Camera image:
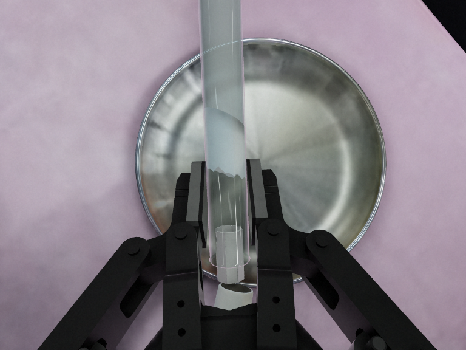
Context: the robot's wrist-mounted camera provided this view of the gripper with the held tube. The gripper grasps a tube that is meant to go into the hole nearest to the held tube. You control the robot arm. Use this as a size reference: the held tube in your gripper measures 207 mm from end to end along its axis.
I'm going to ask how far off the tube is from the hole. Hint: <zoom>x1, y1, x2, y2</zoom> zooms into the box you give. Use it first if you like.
<zoom>130, 200, 270, 340</zoom>
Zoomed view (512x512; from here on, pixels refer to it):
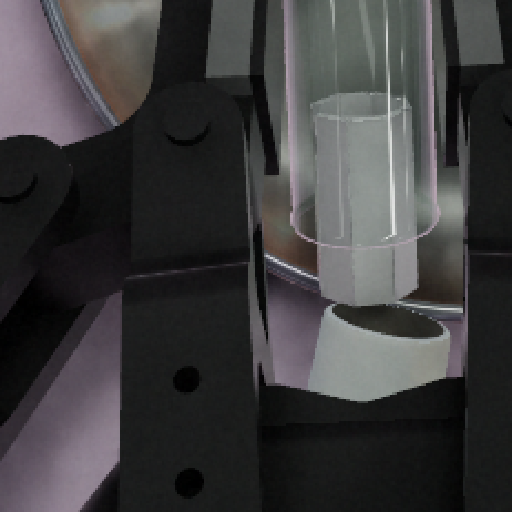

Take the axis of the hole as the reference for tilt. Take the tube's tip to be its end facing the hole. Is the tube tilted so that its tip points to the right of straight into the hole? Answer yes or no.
yes

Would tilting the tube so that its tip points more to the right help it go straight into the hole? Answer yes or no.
no

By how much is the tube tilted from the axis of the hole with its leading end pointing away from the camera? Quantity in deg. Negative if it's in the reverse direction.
12.2

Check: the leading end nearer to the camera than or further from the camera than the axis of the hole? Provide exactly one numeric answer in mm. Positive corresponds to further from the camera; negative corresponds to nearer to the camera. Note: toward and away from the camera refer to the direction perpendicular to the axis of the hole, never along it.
2.1

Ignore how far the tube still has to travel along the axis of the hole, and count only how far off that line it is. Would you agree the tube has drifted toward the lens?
No

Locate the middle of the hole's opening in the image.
[388, 319]

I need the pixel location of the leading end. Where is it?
[367, 284]

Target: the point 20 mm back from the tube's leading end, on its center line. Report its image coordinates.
[362, 148]

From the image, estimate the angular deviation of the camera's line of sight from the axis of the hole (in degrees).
75.8 deg

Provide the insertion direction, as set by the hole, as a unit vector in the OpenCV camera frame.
[-0.18, 0.98, -0.06]

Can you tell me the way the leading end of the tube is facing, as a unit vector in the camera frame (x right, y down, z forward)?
[0.04, 0.99, 0.14]

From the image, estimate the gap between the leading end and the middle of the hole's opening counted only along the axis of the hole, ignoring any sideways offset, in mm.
3.8 mm

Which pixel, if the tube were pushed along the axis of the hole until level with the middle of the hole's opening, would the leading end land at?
[362, 310]
